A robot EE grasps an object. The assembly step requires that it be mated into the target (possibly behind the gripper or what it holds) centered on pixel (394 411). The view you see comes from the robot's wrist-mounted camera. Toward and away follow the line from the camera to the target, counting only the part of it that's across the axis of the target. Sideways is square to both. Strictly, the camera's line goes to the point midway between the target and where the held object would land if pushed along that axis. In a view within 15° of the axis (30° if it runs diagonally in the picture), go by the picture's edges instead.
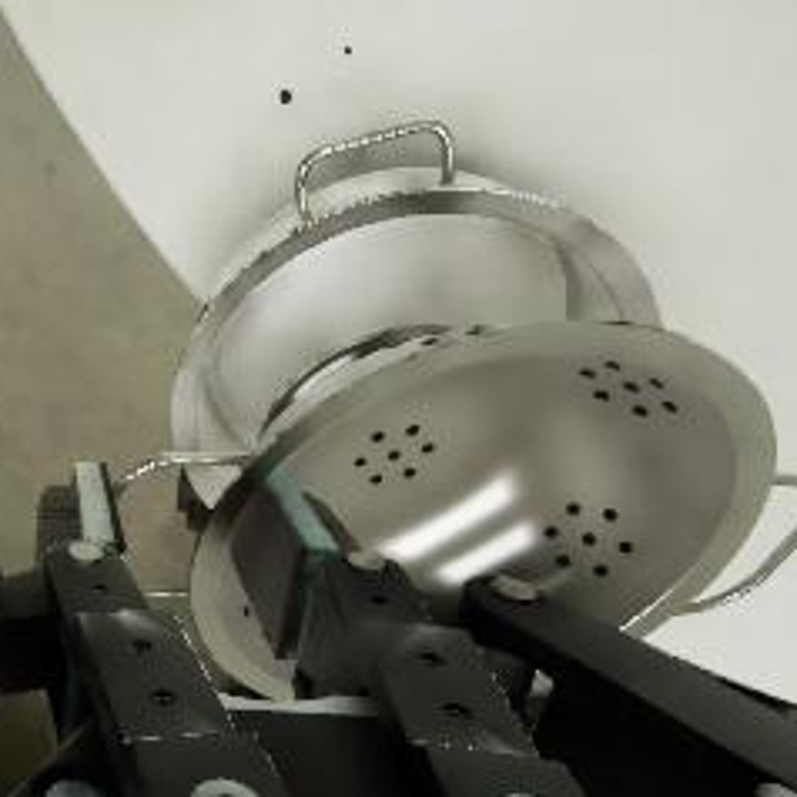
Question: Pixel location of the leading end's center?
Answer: (382, 436)
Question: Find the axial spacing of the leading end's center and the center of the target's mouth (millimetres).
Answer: 7.6 mm
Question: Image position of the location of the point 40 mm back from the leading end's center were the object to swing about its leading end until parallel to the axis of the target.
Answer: (414, 550)
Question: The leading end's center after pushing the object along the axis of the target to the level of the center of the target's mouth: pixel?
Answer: (377, 419)
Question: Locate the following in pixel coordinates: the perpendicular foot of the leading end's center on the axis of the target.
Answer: (400, 428)
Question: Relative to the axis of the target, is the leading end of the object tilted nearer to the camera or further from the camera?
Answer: Nearer
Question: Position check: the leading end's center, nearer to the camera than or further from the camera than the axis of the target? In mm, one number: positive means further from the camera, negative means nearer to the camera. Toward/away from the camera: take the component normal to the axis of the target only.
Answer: +0.8
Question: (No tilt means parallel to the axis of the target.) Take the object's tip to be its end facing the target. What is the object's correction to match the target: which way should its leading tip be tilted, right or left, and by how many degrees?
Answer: Right, 10 degrees
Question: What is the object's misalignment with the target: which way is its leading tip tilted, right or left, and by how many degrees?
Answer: Left, 10 degrees
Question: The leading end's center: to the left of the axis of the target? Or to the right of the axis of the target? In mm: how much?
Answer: Left, 3.9 mm
